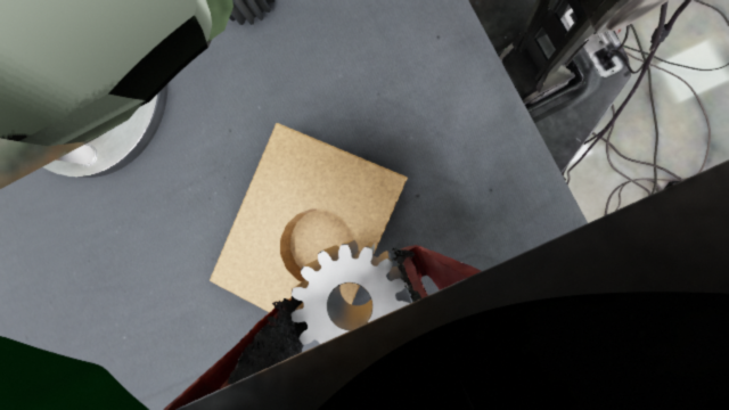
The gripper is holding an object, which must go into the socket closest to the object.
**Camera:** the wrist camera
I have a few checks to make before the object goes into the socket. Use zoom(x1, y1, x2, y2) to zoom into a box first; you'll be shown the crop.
zoom(230, 130, 510, 410)
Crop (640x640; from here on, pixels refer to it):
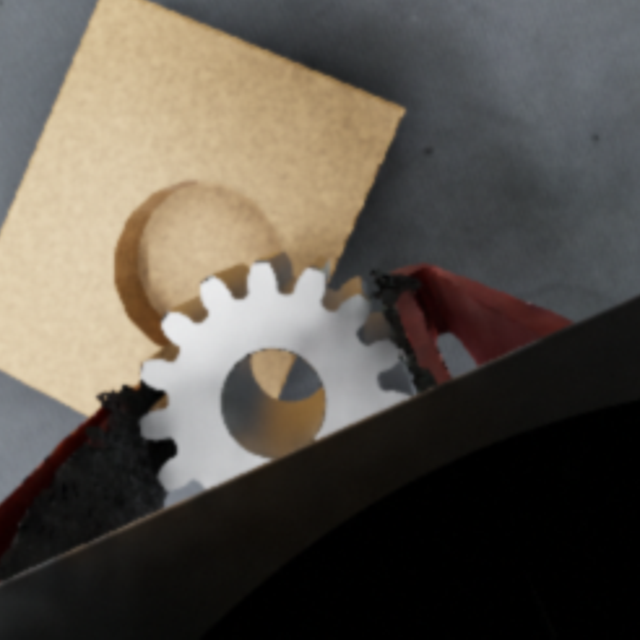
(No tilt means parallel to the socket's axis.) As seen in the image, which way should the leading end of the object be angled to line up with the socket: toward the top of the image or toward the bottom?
top
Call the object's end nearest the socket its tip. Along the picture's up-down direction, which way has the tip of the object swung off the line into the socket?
Downward
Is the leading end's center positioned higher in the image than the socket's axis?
No
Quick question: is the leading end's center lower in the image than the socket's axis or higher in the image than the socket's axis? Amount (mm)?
12.6 mm lower
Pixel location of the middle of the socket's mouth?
(197, 268)
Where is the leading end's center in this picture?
(290, 360)
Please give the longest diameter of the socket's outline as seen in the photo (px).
176
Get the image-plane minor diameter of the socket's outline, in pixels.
169
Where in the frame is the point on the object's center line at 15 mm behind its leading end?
(281, 382)
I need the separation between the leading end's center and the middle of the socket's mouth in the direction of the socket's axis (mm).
32.1
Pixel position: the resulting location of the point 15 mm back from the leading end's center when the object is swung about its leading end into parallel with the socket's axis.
(277, 389)
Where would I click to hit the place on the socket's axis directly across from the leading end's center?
(147, 292)
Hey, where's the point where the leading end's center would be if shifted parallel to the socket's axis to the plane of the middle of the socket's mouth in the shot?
(309, 320)
